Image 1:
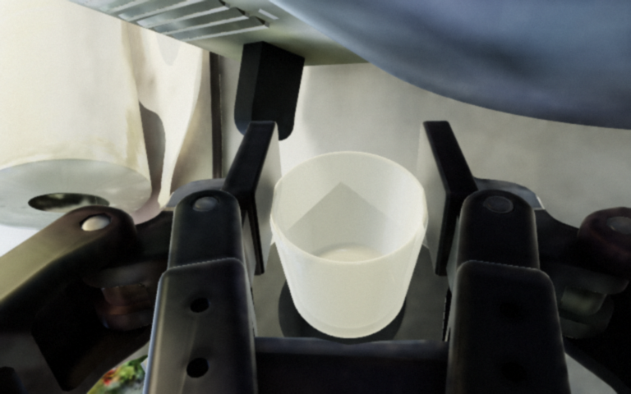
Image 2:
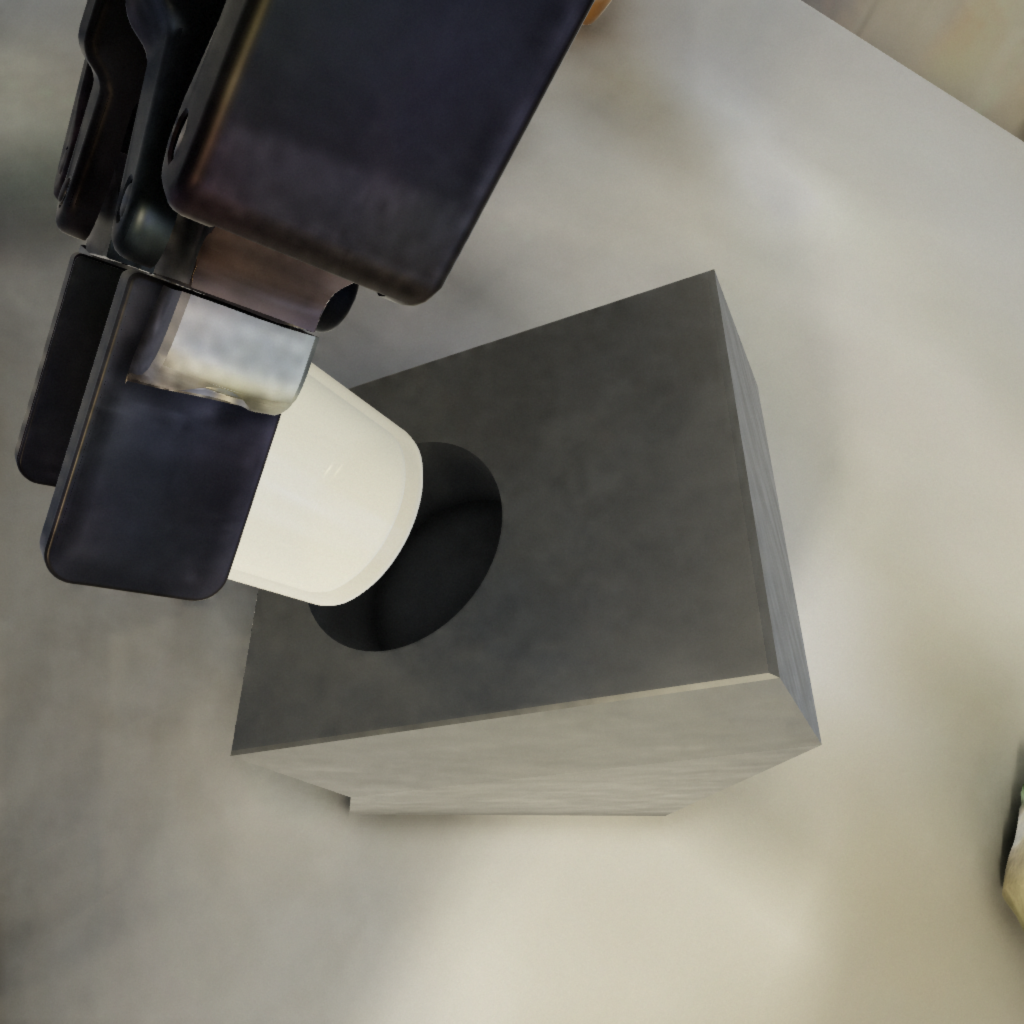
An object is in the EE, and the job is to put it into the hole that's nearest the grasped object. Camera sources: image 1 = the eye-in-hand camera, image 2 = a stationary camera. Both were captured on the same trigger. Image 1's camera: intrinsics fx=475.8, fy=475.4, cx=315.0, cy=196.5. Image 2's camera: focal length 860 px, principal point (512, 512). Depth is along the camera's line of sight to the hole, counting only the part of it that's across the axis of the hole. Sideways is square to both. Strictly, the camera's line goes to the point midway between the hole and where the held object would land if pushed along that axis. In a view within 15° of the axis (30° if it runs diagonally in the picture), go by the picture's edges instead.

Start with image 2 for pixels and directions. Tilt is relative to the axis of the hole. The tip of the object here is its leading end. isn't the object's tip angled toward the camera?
yes
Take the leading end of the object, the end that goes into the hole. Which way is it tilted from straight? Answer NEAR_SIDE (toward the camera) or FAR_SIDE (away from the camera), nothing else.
NEAR_SIDE
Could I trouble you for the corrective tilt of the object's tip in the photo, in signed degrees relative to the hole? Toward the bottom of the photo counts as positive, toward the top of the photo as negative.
+11°
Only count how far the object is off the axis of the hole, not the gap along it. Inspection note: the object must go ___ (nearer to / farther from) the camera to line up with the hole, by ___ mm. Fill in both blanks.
Nearer to, 4.1 mm
